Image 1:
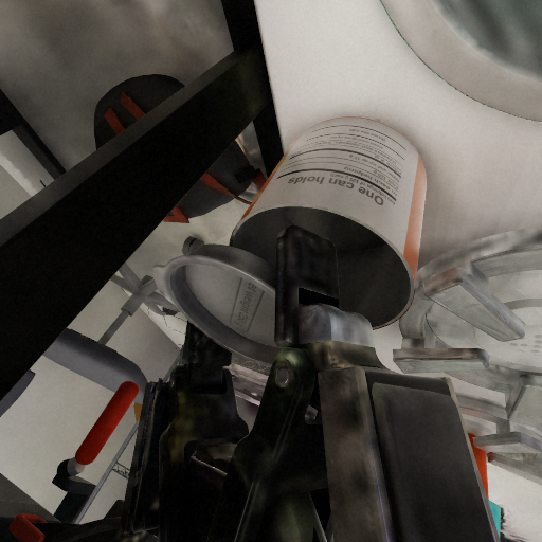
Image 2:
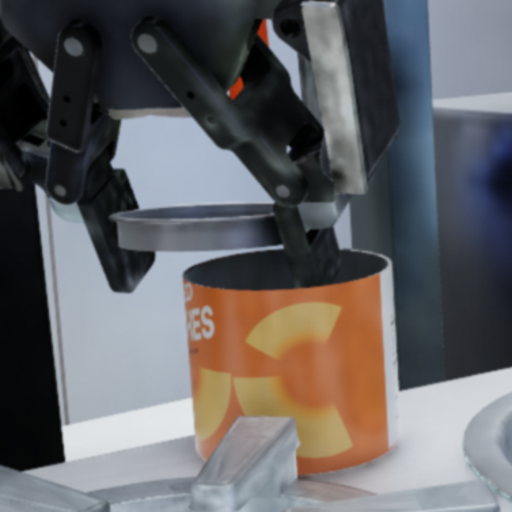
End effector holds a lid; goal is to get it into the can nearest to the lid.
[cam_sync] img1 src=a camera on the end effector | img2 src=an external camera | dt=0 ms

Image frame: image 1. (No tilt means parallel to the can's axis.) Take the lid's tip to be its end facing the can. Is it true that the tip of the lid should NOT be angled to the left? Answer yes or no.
no
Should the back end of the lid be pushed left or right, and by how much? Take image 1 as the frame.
Right, 4°
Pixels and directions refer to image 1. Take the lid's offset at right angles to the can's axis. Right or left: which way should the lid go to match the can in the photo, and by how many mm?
Right, 18.7 mm
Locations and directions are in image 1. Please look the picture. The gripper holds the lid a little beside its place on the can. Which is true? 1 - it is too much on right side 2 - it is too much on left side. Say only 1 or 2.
2
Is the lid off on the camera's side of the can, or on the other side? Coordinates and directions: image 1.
the other side
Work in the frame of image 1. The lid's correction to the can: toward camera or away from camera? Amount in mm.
Toward camera, 23.0 mm.
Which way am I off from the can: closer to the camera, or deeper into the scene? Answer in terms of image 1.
Deeper into the scene.
